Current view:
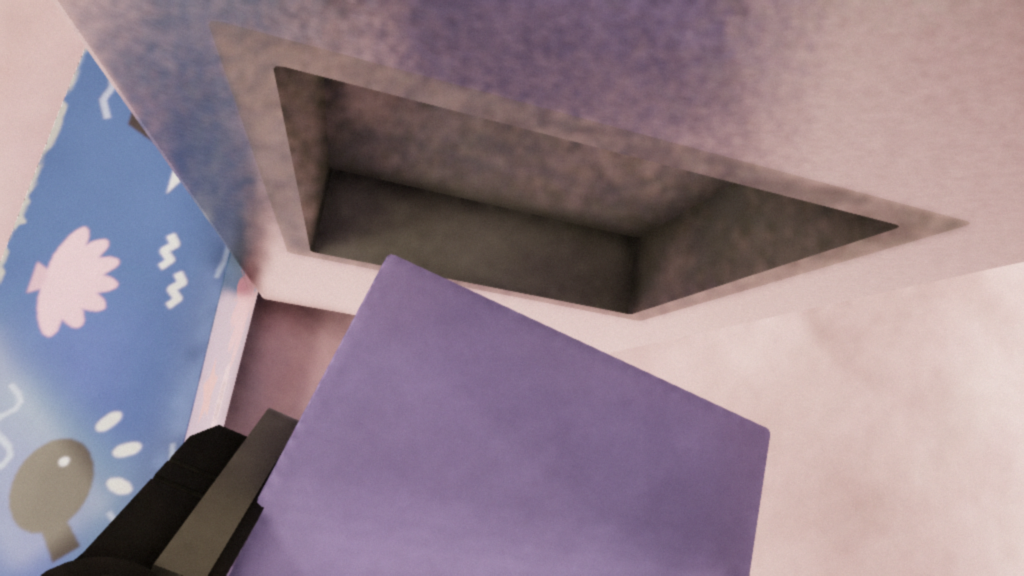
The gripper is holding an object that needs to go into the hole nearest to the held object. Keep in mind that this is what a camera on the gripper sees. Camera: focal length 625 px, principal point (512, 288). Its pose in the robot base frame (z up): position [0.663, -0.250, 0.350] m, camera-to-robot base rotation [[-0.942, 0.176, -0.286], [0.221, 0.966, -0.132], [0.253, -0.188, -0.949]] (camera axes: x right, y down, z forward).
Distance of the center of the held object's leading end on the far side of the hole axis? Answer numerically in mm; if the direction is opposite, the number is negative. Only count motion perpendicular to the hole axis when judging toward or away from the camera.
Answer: 31.0

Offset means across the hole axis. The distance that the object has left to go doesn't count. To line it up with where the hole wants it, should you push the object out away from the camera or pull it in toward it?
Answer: Pull in

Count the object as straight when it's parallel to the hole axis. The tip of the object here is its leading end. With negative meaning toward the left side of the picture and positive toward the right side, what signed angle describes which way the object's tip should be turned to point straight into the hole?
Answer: -11°

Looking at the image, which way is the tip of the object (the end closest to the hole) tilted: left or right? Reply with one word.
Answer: right

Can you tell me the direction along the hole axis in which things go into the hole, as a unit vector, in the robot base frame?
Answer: [-0.36, -0.93, 0.00]

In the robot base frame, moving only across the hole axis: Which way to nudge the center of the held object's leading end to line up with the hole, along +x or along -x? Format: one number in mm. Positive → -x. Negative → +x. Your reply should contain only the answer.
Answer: -8.4

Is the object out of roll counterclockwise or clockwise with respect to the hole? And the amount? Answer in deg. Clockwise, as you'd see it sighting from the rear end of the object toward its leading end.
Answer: Clockwise, 2 degrees

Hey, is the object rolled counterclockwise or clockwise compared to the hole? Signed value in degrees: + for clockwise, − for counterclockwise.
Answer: 2

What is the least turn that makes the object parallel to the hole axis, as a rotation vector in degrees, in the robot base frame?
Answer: [-10, 4, 14]

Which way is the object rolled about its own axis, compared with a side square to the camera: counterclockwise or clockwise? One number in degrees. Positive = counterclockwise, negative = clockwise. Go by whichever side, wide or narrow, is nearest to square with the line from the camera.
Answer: -15

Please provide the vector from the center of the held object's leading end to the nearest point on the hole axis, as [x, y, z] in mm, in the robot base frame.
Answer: [8.4, -3.3, 29.6]

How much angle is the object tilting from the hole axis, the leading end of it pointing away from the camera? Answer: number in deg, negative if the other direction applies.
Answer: 14

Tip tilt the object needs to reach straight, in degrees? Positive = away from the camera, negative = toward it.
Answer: -14°
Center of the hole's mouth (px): (529, 242)
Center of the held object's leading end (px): (517, 387)
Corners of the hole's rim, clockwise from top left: (272, 63), (902, 226), (634, 315), (310, 251)
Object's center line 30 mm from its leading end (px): (466, 536)
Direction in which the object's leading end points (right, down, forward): [0.31, -0.84, 0.44]
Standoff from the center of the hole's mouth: 21.4 mm
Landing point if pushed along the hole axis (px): (530, 286)
